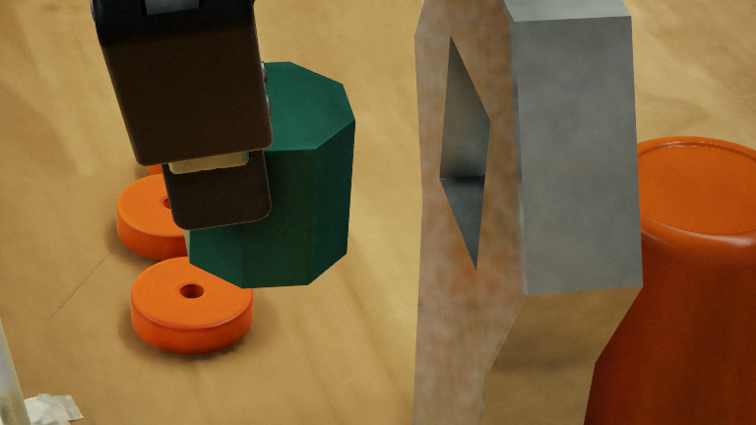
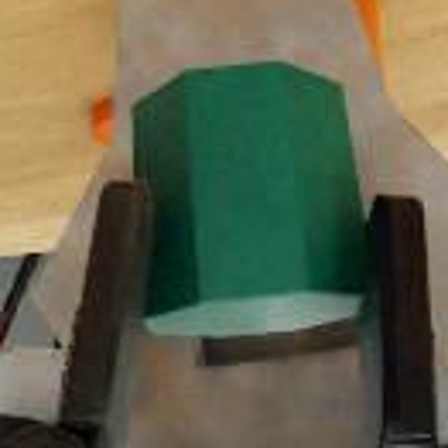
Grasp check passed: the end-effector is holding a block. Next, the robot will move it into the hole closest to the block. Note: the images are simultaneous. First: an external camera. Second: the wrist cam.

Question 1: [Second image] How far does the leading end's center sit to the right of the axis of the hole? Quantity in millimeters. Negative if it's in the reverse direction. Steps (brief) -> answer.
Leading end at (251, 238), hole at (273, 271)
Gap along the axis ≈ 29.2 mm
Pushed straight in, it lands at (256, 271)
Its miss has a component of 17.0 px to the left
Scale that way ≈ 4.33 px/mm
Offset = 17.0 / 4.33 = 3.9 mm
So: -3.9

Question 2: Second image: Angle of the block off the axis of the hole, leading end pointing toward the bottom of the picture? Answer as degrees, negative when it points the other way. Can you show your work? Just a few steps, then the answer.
Leading end at (251, 238)
30 mm back along its center line: (243, 190)
If it were straight, that would be at (244, 189)
The difference has a component of 1.3 px toward the bottom of the picture
At about 5.88 px/mm, that's 1.3 / 5.88 = 0.2 mm
Its rear end leans asin(0.2 / 30) = 0° that way
So: 0

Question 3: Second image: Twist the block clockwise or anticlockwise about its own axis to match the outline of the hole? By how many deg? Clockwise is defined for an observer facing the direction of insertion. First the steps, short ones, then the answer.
Across its leading end, its midline runs from (204, 243) to (298, 233)
Matched to the hole, that would run from (205, 244) to (298, 232)
So it's rolled about 2° clockwise
So: Anticlockwise, 2°

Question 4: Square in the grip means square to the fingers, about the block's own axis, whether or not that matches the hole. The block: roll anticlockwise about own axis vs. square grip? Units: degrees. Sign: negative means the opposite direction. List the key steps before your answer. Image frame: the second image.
Across its leading end, its midline runs from (204, 243) to (298, 233)
Square in the fingers, that would run from (204, 236) to (298, 240)
So it's rolled about 9° anticlockwise
So: 9
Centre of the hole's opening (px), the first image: (463, 151)
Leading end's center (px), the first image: (345, 169)
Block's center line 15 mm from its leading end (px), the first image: (282, 173)
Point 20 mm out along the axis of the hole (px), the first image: (381, 156)
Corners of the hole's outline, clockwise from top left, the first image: (450, 34), (490, 121), (476, 271), (439, 178)
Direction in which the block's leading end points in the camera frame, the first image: [0.98, -0.06, 0.19]
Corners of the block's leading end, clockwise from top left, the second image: (198, 154), (287, 145), (310, 328), (212, 338)
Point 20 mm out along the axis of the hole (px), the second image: (272, 250)
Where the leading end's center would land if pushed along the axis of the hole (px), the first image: (466, 162)

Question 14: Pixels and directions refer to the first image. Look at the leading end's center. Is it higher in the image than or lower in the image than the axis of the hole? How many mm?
Lower, 2.6 mm

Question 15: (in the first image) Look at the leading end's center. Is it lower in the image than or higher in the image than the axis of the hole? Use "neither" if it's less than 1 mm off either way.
Lower

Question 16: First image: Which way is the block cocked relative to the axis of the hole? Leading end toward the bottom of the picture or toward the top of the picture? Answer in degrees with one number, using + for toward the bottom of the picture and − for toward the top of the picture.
0

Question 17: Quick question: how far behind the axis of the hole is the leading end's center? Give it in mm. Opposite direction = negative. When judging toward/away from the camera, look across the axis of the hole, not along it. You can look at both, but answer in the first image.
-3.0

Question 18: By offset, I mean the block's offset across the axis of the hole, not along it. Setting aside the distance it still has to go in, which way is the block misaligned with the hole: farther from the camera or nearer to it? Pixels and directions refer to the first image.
Nearer
